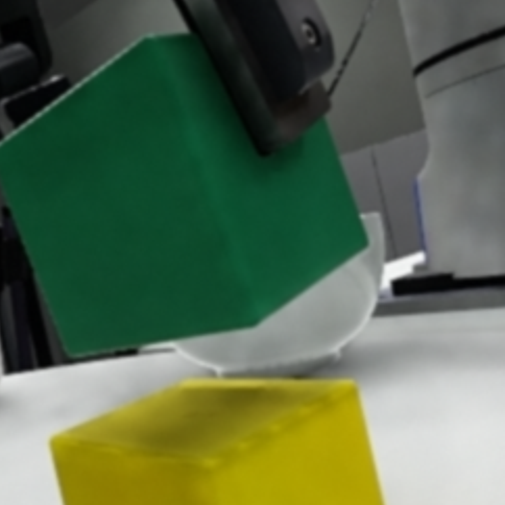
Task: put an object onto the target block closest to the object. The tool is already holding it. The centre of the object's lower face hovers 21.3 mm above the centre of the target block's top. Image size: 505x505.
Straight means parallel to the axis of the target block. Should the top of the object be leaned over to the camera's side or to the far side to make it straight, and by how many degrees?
To the far side, 4 degrees.
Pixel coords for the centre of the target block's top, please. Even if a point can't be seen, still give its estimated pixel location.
(194, 408)
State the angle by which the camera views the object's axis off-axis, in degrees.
80°
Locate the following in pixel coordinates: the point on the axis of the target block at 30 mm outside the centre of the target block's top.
(163, 276)
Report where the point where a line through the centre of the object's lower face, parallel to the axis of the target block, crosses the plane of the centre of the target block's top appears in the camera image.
(237, 400)
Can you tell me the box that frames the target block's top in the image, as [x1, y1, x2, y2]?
[43, 377, 359, 463]
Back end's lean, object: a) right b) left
b
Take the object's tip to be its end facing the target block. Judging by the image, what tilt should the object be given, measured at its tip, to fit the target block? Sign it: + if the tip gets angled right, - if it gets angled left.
-7°
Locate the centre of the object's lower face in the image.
(215, 305)
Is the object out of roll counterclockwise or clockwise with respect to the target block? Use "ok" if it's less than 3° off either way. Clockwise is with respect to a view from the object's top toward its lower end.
Counterclockwise
